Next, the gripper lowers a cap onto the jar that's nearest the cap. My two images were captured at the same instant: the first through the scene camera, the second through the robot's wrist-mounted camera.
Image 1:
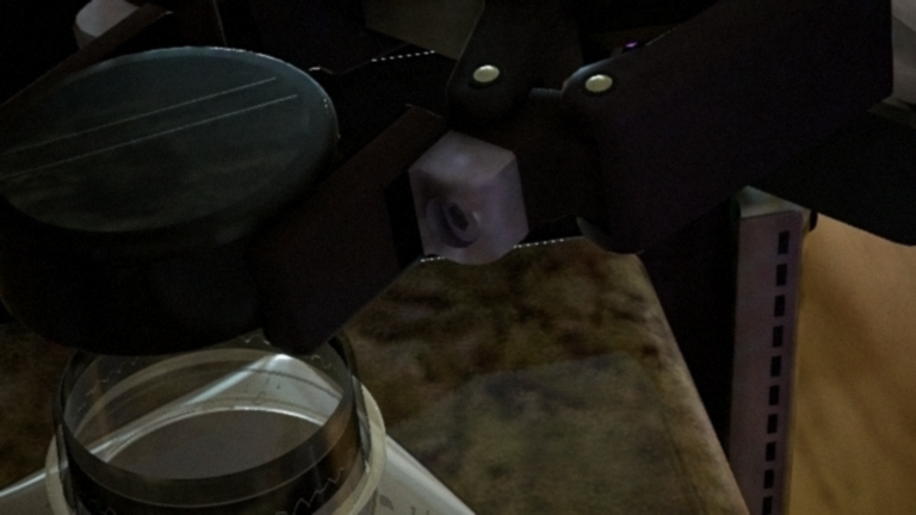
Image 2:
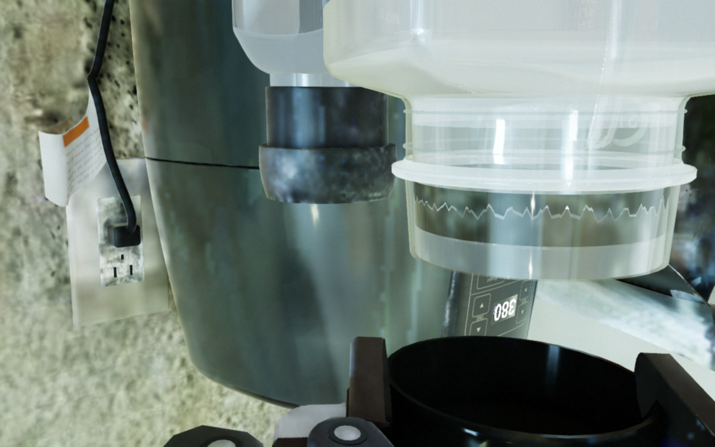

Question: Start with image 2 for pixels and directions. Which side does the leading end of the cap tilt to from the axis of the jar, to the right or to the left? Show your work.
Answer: Leading end at (518, 378)
10 mm back along its center line: (514, 425)
If it were straight, that would be at (517, 426)
The difference has a component of 3.4 px to the left
At about 5.1 px/mm, that's 3.4 / 5.1 = 0.7 mm
Its tail end leans asin(0.7 / 10) = 4° that way, so its leading end points to the right
=> Right
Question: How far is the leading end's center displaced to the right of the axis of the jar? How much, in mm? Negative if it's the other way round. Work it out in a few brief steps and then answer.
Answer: Leading end at (518, 378), jar at (535, 252)
Gap along the axis ≈ 25.3 mm
Pushed straight on, it lands at (522, 253)
Its miss has a component of 12.5 px to the left
Scale that way ≈ 5.29 px/mm
Offset = 12.5 / 5.29 = 2.4 mm
=> -2.4
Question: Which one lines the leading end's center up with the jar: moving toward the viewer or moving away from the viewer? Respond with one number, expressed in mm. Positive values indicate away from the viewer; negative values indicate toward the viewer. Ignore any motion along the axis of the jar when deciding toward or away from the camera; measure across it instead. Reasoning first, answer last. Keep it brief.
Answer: Image 2: leading end at (518, 378), jar at (535, 252)
Image 1: leading end at (175, 245), jar at (204, 378)
Let g be the gap along the axis, d the offset away from image 2's camera, and s the offset to the right in image 2
s ≈ -2.4 mm
In image 2 it looks 25.1 mm out along the axis: 0.98 g - 0.19 d = 25.1
In image 1 it looks -1.2 mm across the axis (right is positive): -0.64 d + 0.77 s = -1.2
Solving: g = 25.4 mm, d = -1.0 mm
=> 1.0
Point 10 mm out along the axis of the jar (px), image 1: (196, 330)
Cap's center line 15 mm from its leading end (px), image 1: (157, 163)
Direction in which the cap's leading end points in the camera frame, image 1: [0.10, 0.80, 0.59]
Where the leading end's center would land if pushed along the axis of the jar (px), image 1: (195, 370)
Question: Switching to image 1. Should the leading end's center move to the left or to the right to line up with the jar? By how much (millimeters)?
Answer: Right, 1.2 mm
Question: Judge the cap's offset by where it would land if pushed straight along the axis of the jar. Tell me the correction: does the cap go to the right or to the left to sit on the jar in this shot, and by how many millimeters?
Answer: To the right, 1.2 millimeters
